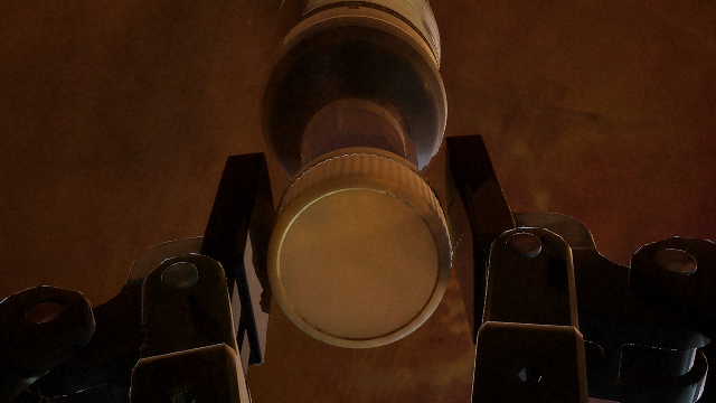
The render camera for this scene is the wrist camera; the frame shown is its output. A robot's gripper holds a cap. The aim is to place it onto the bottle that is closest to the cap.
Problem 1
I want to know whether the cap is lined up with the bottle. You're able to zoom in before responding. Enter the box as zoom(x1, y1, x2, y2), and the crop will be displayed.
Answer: zoom(190, 100, 470, 380)
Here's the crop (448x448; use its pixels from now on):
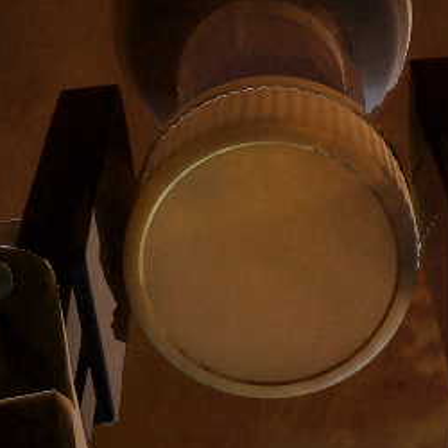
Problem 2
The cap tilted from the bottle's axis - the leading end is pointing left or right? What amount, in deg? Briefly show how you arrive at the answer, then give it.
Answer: Leading end at (271, 208)
20 mm back along its center line: (272, 272)
If it were straight, that would be at (273, 285)
The difference has a component of 1.4 px left
At about 9.4 px/mm, that's 1.4 / 9.4 = 0.1 mm
Its back end leans asin(0.1 / 20) = 0° that way
Final answer: 0°
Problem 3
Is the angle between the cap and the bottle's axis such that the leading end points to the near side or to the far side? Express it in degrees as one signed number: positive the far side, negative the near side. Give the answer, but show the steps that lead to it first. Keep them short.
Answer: If it were straight, the cap would be seen about 24° from end-on
It's seen about 20° from end-on
Its back end leans 24 - 20 = 4° to the near side, so its leading end points to the far side
Final answer: 4
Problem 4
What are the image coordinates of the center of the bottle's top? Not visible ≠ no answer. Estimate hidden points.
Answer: (269, 134)
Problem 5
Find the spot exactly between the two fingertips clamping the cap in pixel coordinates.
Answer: (266, 141)
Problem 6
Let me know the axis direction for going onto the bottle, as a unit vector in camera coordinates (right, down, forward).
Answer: [-0.01, -0.37, 0.93]
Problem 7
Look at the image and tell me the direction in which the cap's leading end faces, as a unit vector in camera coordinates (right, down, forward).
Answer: [0.00, -0.30, 0.95]
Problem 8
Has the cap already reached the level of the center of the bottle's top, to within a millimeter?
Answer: no
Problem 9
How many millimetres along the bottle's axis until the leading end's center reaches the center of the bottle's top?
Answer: 25.4 mm
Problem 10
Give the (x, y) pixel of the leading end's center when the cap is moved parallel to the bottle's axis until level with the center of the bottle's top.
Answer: (269, 135)
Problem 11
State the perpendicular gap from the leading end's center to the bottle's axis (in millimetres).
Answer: 0.1
